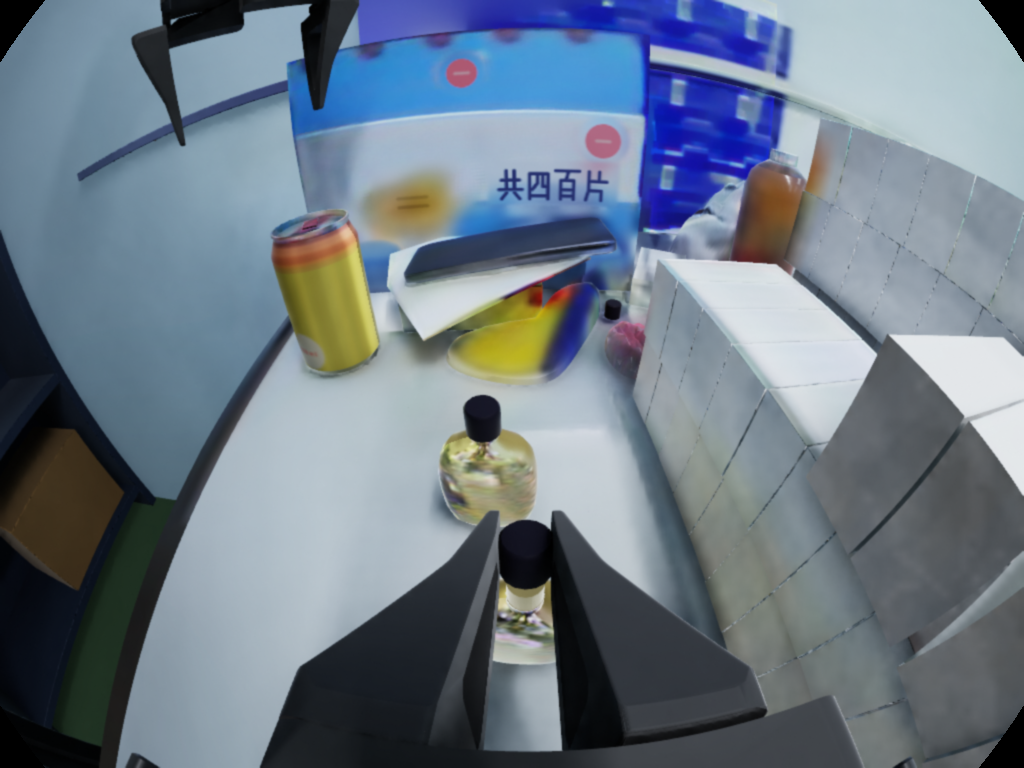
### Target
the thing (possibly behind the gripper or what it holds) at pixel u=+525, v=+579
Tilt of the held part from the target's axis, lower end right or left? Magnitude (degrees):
0°
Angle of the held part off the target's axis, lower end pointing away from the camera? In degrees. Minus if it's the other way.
-13
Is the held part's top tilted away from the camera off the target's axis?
Yes
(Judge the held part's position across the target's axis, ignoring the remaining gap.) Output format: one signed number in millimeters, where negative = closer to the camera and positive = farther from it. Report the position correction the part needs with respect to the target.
-1.9
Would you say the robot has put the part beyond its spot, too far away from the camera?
Yes
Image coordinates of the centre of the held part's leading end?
(525, 569)
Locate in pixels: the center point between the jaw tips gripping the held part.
(525, 526)
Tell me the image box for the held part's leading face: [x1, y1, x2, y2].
[499, 549, 552, 590]
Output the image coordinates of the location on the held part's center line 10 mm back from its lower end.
(526, 546)
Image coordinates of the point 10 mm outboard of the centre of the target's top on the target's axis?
(525, 565)
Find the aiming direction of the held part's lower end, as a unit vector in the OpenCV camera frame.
[0.01, 0.89, 0.45]
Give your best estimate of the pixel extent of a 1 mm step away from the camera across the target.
3.1
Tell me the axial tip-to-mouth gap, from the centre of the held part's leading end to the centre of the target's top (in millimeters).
3.2 mm
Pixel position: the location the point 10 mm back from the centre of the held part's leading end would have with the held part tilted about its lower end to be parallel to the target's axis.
(526, 553)
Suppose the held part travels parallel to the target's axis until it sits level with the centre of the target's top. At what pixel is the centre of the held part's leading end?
(525, 573)
